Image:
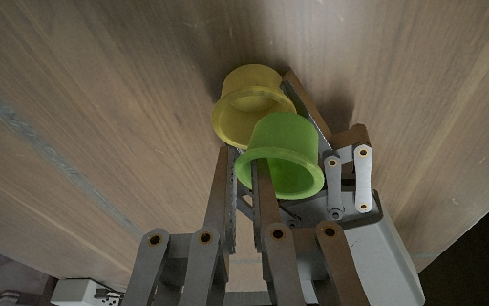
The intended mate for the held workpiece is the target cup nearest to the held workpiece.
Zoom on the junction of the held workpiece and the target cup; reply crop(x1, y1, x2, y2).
crop(160, 20, 410, 270)
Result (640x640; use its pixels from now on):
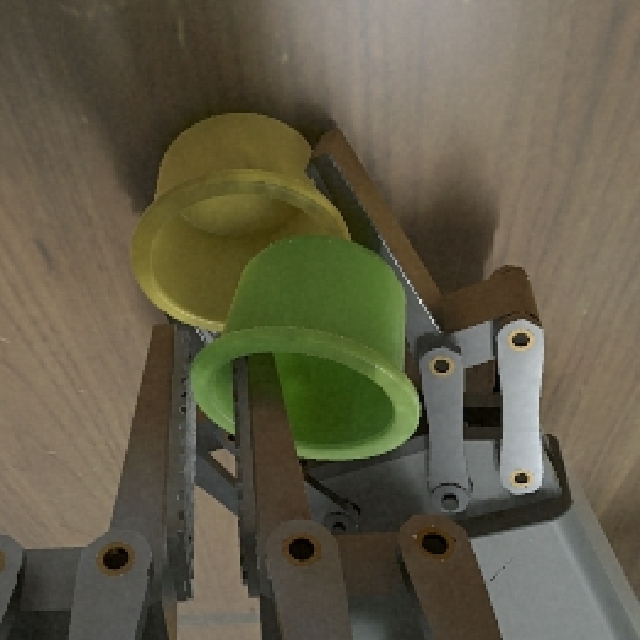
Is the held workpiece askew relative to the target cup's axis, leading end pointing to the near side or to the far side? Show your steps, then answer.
If it were straight, the held workpiece would be seen about 48° from end-on
It's seen about 51° from end-on
Its tail end leans 51 - 48 = 3° to the far side, so its leading end points to the near side
So: Near side
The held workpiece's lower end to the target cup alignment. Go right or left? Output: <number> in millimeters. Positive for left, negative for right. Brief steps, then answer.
Leading end at [323, 285], target cup at [240, 265]
Gap along the axis ≈ 6.9 mm
Pushed straight in, it lands at [320, 265]
Its miss has a component of 80.3 px right
Scale that way ≈ 4.03 px/mm
Offset = 80.3 / 4.03 = 19.9 mm
So: +19.9
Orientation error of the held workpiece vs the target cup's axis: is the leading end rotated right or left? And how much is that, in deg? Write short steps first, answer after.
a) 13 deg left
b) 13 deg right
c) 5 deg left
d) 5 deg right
Leading end at [323, 285]
30 mm back along its center line: [303, 390]
If it were straight, that would be at [334, 387]
The difference has a component of 30.9 px left
At about 4.58 px/mm, that's 30.9 / 4.58 = 6.7 mm
Its tail end leans asin(6.7 / 30) = 13° that way, so its leading end points right
So: b
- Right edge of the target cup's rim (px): [332, 258]
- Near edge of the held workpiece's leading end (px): [322, 234]
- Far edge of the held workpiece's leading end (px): [323, 329]
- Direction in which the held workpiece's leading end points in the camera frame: [0.23, -0.81, 0.54]
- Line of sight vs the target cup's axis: 46 deg
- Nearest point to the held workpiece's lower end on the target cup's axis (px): [240, 286]
